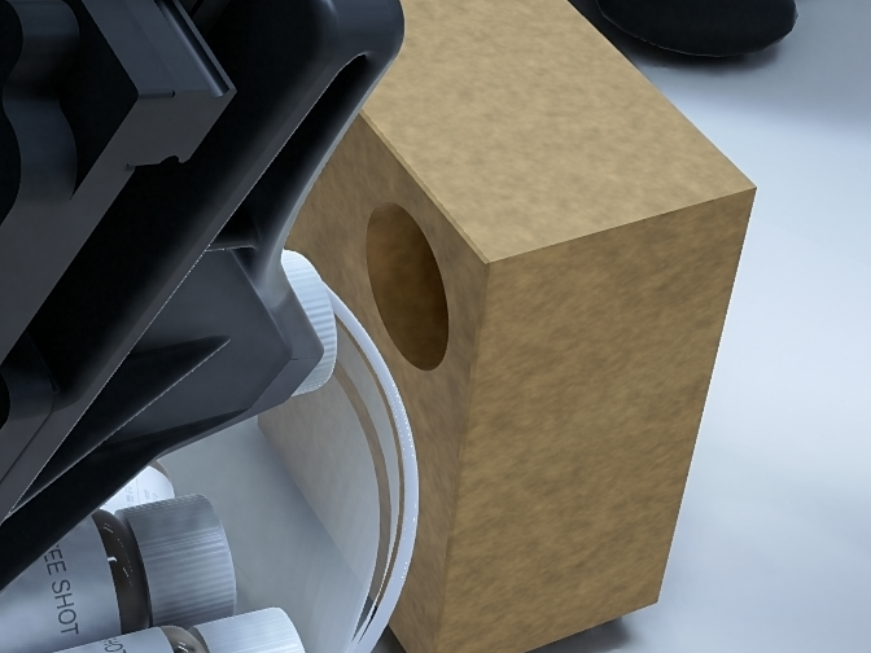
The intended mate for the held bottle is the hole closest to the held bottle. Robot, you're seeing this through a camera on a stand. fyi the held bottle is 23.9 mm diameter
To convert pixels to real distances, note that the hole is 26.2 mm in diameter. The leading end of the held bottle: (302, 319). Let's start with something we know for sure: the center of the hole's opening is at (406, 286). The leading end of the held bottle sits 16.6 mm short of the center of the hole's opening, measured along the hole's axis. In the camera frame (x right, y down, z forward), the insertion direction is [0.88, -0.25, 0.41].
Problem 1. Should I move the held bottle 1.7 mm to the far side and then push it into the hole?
No. That move goes the wrong way. Swing the held bottle's tail end 3 degrees toward the bottom of the picture and 7 degrees to the far side, pivoting on its leading end. Move the held bottle 1.7 mm to the near side. Then push it straight in.
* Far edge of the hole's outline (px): (373, 295)
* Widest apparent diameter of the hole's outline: 175 px
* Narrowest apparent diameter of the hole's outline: 71 px
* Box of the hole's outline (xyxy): [366, 201, 448, 370]
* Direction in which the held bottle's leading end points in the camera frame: [0.83, -0.20, 0.51]
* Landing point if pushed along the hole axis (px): (402, 290)
